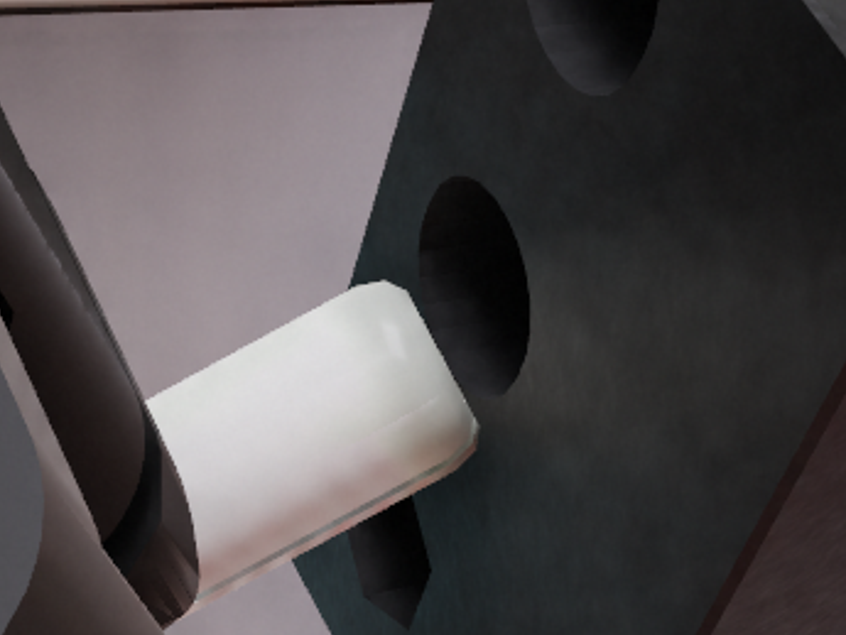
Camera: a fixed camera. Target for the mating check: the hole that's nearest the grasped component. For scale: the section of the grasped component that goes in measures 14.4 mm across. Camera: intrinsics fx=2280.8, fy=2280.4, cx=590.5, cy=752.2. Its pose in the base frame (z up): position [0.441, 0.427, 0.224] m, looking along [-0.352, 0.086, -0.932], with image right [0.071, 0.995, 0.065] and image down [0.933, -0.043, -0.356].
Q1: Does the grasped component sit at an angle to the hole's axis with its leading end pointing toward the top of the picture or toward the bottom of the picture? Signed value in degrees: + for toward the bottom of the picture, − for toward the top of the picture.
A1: -19
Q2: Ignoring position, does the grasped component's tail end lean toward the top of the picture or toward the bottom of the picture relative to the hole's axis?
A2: down
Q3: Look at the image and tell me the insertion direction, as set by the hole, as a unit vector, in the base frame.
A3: [-0.33, 0.89, -0.32]
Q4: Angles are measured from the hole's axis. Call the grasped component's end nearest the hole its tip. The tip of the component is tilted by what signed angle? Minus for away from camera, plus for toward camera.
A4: +28°
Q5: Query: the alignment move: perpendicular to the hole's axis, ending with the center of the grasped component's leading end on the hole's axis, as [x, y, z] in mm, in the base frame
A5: [-3.7, -0.5, 2.5]
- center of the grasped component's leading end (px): [443, 359]
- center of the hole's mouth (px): [472, 289]
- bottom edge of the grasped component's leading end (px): [489, 445]
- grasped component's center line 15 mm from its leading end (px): [258, 460]
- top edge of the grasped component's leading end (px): [396, 272]
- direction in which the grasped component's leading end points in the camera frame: [0.88, -0.47, -0.03]
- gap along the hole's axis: 3.1 mm
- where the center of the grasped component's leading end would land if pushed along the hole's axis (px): [481, 352]
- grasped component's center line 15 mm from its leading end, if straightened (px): [250, 393]
